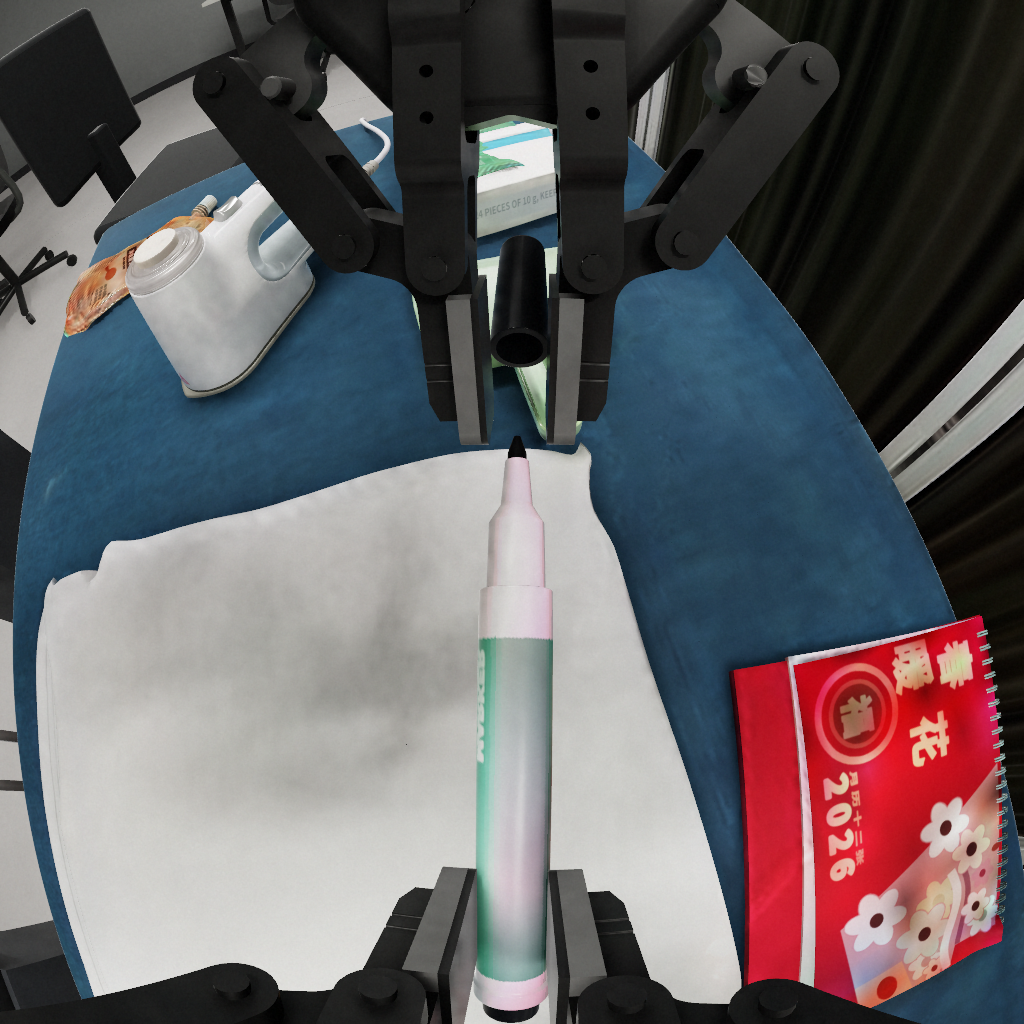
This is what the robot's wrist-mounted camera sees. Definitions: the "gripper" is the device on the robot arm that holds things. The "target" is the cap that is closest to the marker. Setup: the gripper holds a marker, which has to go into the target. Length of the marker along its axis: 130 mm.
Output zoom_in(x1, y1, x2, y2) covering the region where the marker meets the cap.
zoom_in(330, 190, 710, 570)
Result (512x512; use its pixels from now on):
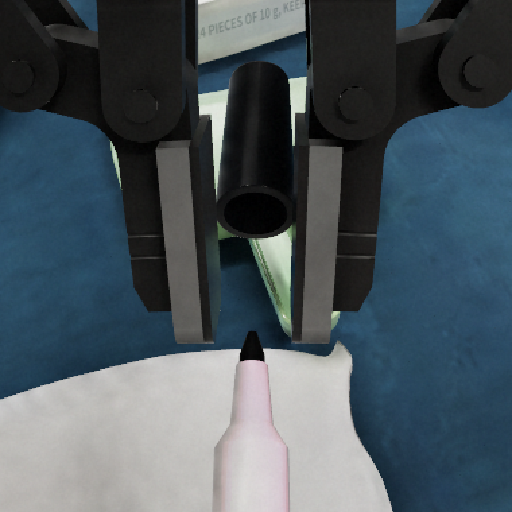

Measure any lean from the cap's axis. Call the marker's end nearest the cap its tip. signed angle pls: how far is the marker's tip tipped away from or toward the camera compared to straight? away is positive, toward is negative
-7°

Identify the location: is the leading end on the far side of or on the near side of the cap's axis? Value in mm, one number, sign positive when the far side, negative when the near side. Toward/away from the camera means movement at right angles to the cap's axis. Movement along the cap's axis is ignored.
-5

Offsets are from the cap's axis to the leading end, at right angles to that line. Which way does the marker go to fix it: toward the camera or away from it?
Away from the camera, 5 mm.

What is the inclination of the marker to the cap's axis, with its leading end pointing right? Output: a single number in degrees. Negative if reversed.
-1

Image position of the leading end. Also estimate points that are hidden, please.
(252, 333)

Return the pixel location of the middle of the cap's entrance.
(255, 214)

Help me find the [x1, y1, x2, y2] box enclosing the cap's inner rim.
[223, 192, 287, 234]

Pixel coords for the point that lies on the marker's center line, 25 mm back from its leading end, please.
(251, 481)

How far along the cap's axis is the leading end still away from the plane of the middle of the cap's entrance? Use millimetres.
31 mm

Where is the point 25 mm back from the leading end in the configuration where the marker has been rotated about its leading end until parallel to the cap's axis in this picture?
(247, 475)

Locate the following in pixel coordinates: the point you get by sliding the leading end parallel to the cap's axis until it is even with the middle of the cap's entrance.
(256, 196)

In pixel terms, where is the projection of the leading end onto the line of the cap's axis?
(251, 349)
